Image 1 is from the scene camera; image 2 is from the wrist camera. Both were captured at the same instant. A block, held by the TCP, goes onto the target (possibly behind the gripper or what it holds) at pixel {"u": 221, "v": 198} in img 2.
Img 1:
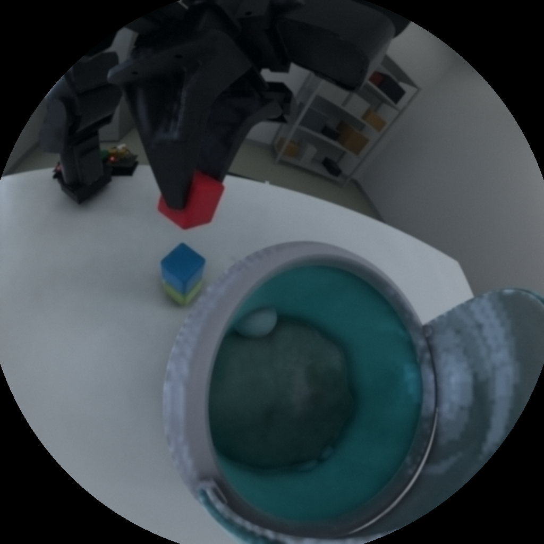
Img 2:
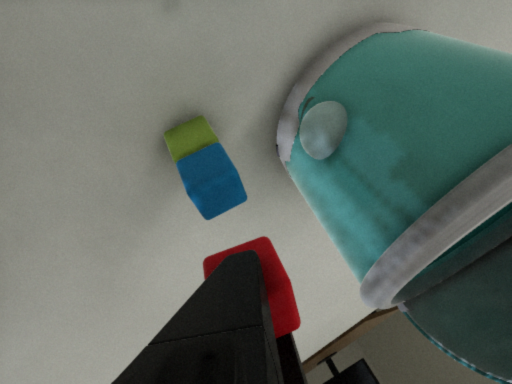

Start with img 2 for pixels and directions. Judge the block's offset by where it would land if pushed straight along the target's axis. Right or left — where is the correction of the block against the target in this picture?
Right
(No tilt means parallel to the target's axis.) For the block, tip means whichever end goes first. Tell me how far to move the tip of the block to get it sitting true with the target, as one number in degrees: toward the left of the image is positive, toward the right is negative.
5°
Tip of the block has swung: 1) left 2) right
2
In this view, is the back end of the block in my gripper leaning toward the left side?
Yes
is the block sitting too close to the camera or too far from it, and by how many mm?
too close to the camera, 2 mm
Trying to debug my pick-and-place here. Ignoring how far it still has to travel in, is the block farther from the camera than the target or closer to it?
Closer
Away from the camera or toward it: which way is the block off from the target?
toward
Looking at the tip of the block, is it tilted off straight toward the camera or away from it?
Away
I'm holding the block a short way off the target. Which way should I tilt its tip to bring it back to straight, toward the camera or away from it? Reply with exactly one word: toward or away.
toward
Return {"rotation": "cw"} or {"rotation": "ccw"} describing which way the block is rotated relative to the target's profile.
{"rotation": "cw"}
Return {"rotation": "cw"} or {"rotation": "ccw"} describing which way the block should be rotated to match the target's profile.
{"rotation": "ccw"}
